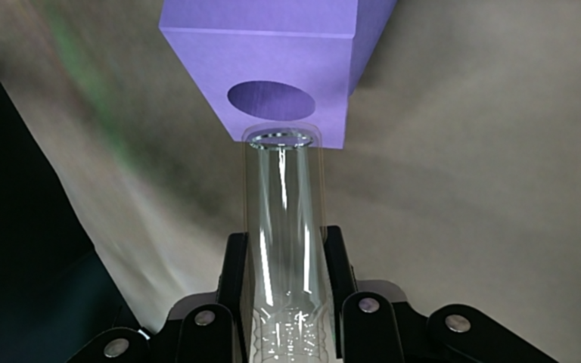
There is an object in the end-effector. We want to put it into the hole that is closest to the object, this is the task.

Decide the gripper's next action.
Swing the object's rear end 9 degrees left and 6 degrees to the near side, pivoting on its leading end. Move the object 4.4 mm left and 1.8 mm to the far side. Then push it straight in.
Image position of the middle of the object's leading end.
(281, 130)
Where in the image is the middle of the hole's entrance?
(271, 102)
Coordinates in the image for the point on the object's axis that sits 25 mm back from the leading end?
(284, 204)
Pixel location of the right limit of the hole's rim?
(315, 109)
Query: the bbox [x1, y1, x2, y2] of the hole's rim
[227, 80, 316, 120]
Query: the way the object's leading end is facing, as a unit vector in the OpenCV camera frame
[-0.04, -0.99, 0.13]
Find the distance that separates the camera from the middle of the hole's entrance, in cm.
13.9 cm
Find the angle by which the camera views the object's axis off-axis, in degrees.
75
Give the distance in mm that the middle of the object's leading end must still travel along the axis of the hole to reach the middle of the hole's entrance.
10.2 mm
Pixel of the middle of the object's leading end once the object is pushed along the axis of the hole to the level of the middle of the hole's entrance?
(284, 102)
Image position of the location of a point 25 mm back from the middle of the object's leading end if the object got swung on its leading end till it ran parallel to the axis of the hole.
(272, 203)
